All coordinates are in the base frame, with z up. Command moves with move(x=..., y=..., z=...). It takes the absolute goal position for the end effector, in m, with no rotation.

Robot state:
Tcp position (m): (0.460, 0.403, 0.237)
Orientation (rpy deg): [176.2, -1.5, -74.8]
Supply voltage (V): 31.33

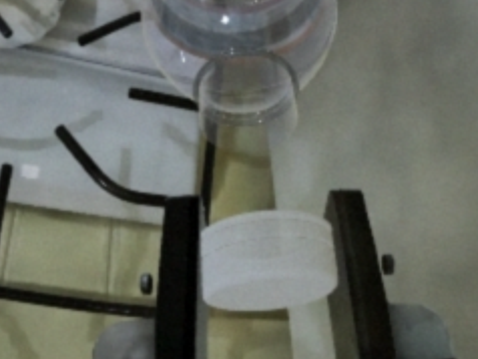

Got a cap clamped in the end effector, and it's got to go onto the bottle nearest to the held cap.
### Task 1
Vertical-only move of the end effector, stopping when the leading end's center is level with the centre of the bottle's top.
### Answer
move(x=0.460, y=0.403, z=0.194)
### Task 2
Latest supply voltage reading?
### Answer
31.33 V
